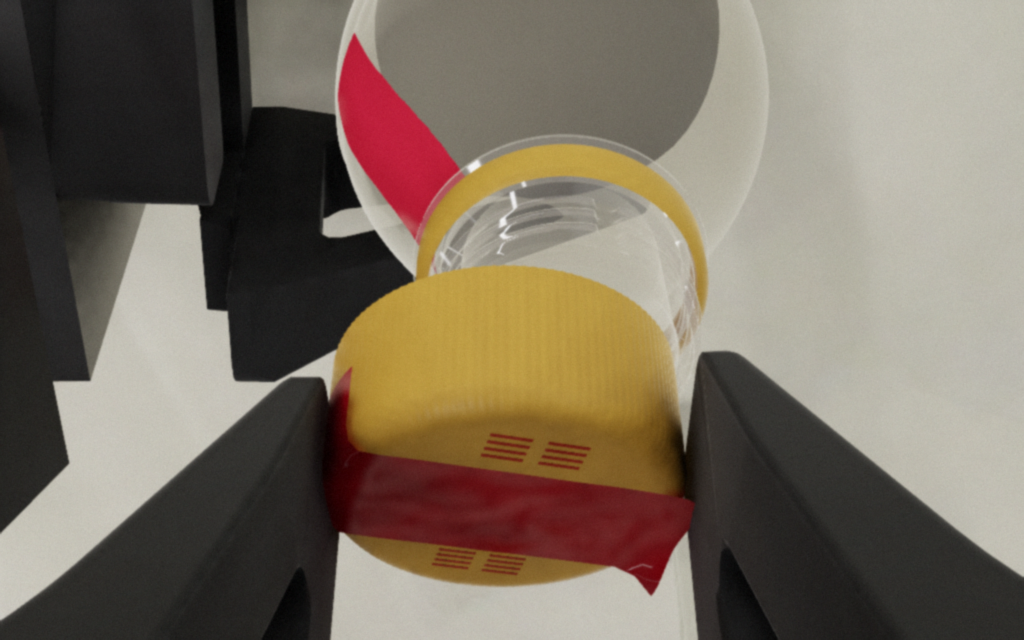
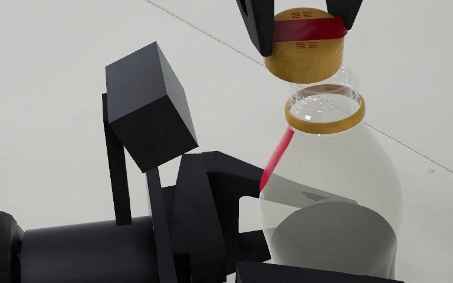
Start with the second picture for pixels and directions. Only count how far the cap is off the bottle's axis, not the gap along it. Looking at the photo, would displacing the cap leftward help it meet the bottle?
No
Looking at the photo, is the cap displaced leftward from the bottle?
Yes
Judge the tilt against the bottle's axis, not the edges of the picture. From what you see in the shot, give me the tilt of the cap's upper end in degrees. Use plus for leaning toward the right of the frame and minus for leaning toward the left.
6°
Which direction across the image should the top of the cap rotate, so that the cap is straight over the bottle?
Left
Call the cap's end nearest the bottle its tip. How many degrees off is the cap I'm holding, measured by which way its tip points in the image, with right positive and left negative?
-6°
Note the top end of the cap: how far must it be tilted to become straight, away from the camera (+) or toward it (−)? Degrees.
13°
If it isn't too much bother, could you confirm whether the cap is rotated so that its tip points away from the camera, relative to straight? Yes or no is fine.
Yes
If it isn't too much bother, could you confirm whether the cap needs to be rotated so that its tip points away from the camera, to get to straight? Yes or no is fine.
No
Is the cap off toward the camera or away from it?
away
